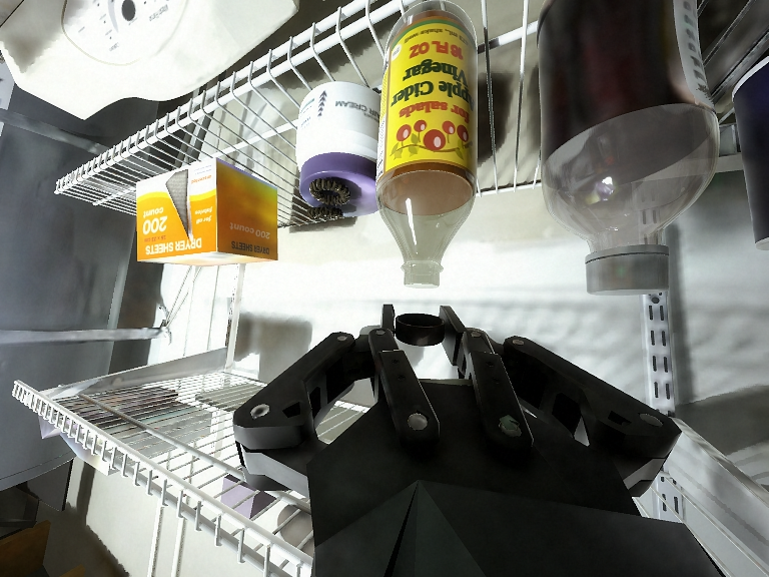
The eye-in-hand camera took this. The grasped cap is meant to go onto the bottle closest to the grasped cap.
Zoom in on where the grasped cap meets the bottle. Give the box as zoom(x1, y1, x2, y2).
zoom(360, 250, 470, 360)
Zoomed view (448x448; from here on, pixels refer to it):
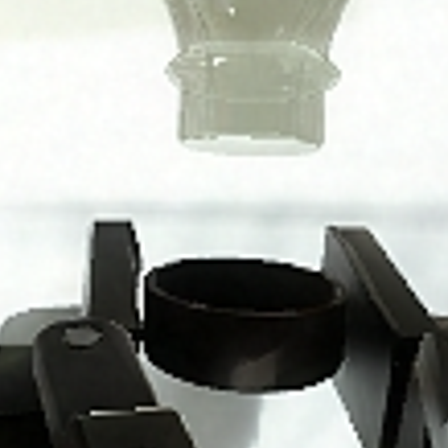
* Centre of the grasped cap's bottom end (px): x=244, y=282
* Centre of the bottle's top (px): x=249, y=148
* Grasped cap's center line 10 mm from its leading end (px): x=241, y=347
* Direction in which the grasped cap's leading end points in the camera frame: [0.03, -0.99, -0.16]
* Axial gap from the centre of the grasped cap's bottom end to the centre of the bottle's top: 22.4 mm
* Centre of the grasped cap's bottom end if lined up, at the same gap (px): x=243, y=283
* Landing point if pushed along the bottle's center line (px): x=250, y=133
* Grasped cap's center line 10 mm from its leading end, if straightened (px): x=241, y=351

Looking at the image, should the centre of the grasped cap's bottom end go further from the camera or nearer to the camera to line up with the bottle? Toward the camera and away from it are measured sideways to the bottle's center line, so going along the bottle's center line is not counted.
Further

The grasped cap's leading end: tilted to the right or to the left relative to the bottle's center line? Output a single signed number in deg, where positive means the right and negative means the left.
1

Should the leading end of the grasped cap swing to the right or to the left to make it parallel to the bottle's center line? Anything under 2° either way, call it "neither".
neither

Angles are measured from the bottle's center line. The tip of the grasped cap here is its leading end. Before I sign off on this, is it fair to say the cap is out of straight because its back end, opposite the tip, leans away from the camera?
Yes
